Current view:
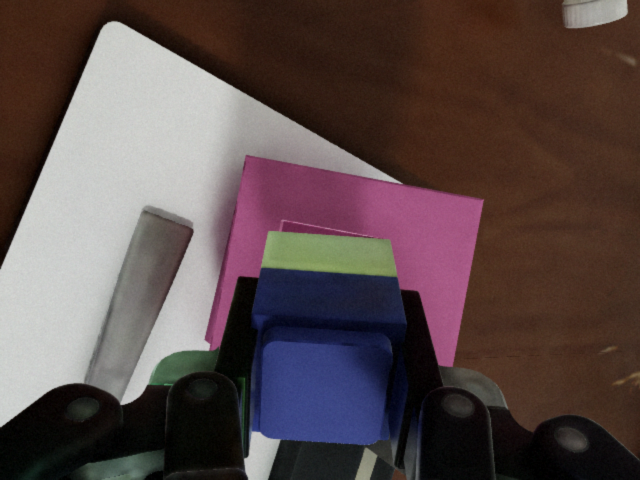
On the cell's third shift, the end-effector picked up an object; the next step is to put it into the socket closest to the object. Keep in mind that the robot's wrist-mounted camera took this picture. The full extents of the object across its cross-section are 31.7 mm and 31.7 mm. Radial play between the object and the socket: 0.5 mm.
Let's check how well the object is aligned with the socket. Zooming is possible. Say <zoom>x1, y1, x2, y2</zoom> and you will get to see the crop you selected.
<zoom>110, 130, 430, 450</zoom>
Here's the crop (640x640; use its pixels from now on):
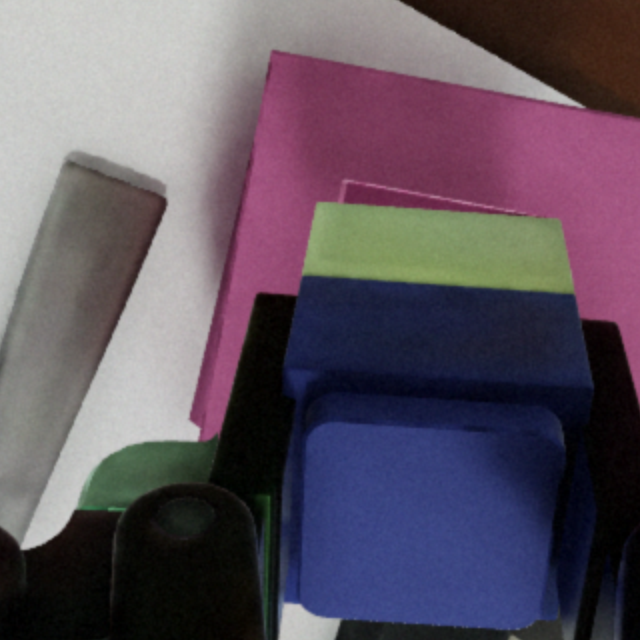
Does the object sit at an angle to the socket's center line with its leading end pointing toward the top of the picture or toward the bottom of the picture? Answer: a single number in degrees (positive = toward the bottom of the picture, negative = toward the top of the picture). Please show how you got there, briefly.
Leading end at (429, 314)
30 mm back along its center line: (428, 449)
If it were straight, that would be at (431, 334)
The difference has a component of 119.3 px toward the bottom of the picture
At about 8.92 px/mm, that's 119.3 / 8.92 = 13.4 mm
Its back end leans asin(13.4 / 30) = 27° that way, so its leading end points toward the top of the picture
=> -27
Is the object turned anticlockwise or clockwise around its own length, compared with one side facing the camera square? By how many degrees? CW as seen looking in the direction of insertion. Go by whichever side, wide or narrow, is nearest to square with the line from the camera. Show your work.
Across its leading end, its midline runs from (312, 306) to (546, 322)
Square to the camera, that would run from (312, 312) to (547, 316)
So it's rolled about 4° clockwise
=> Clockwise, 4°
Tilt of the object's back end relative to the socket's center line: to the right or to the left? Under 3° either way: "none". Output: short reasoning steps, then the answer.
Leading end at (429, 314)
30 mm back along its center line: (428, 449)
If it were straight, that would be at (431, 334)
The difference has a component of 3.6 px to the left
At about 8.92 px/mm, that's 3.6 / 8.92 = 0.4 mm
Its back end leans asin(0.4 / 30) = 1° that way, so its leading end points to the right
=> none
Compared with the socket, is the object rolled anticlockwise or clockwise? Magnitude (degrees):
Anticlockwise, 6°
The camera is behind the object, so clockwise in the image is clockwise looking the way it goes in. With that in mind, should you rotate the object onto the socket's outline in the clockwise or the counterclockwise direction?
Rotate it in the clockwise direction.
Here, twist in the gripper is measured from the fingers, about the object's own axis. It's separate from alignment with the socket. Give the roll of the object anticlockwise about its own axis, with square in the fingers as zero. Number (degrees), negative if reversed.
1
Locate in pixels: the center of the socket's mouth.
(426, 301)
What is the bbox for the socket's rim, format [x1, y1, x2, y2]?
[303, 178, 549, 424]
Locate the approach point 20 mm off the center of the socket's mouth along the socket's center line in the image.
(427, 310)
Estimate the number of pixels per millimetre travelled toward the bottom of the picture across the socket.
6.4
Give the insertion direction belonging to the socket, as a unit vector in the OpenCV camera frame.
[0.00, 0.00, 1.00]
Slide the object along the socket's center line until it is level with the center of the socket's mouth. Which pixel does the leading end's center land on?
(428, 302)
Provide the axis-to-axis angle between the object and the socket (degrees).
26°
